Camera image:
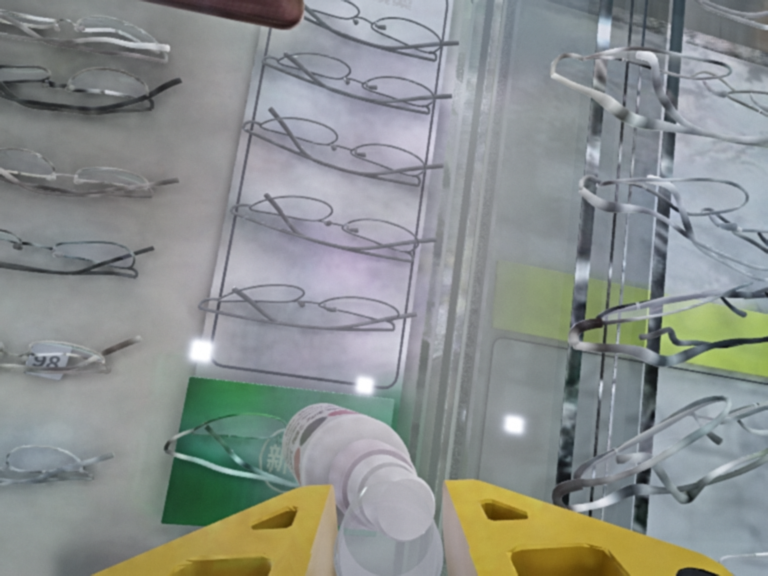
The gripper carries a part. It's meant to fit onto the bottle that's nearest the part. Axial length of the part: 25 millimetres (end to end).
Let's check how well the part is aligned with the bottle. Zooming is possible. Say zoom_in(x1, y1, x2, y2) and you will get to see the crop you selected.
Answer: zoom_in(310, 366, 520, 576)
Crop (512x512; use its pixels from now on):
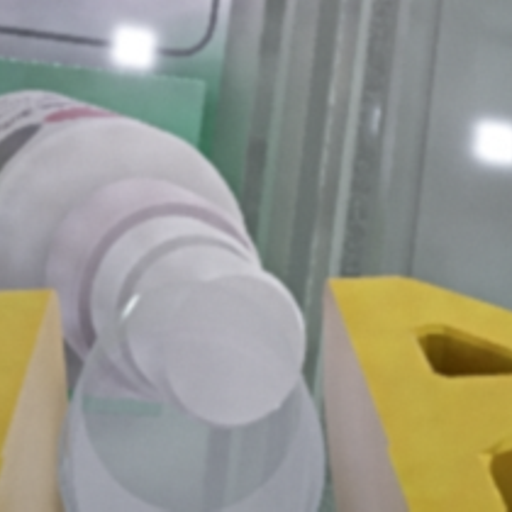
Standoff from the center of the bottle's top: 6 mm
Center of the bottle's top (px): [233, 348]
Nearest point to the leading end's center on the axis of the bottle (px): [254, 365]
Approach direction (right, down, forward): [-0.23, 0.13, 0.96]
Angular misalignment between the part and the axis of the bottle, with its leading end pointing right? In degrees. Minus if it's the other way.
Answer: 14
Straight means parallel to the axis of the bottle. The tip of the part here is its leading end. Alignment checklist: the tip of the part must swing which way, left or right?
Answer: left
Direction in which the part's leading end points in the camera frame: [0.01, 0.22, 0.98]
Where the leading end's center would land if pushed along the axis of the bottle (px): [173, 376]
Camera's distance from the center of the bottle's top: 12.7 cm
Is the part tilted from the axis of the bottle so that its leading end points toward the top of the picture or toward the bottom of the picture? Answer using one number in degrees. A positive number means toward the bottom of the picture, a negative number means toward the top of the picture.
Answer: 5
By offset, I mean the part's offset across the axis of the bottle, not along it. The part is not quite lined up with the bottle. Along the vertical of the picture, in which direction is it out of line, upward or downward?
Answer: Downward
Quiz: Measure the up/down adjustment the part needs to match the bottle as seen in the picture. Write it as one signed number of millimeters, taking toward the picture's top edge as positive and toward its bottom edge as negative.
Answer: +2 mm
